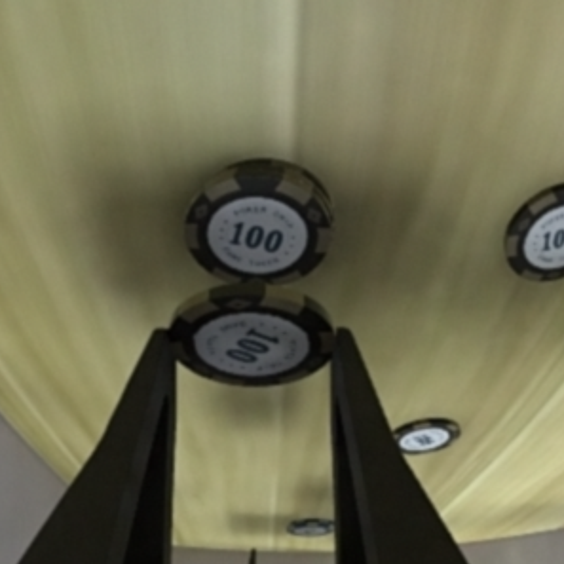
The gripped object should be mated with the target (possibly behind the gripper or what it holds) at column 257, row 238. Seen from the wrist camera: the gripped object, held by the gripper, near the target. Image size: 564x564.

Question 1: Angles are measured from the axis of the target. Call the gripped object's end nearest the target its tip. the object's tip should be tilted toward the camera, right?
no

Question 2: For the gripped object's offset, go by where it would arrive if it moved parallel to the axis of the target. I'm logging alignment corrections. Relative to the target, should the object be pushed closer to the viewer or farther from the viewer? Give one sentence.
It should be pushed closer to the viewer.
